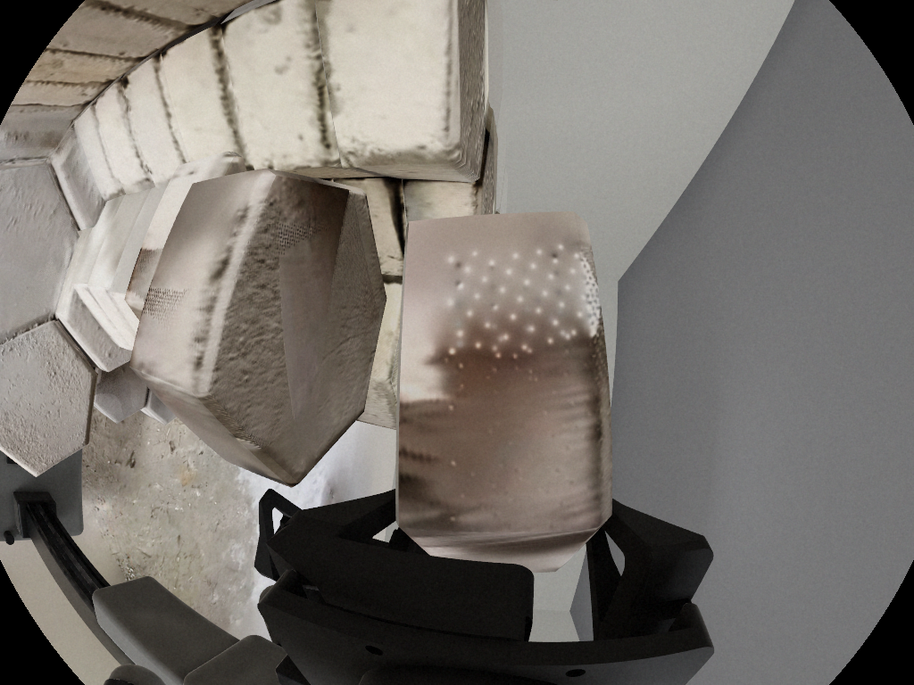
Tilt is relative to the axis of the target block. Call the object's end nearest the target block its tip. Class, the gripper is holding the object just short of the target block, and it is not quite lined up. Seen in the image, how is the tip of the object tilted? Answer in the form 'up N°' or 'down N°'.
down 9°
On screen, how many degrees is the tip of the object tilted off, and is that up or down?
9°, down
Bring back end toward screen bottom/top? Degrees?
Toward screen bottom, 9°
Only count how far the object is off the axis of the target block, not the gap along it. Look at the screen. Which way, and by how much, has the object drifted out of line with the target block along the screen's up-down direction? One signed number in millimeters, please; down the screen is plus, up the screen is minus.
+31.6 mm
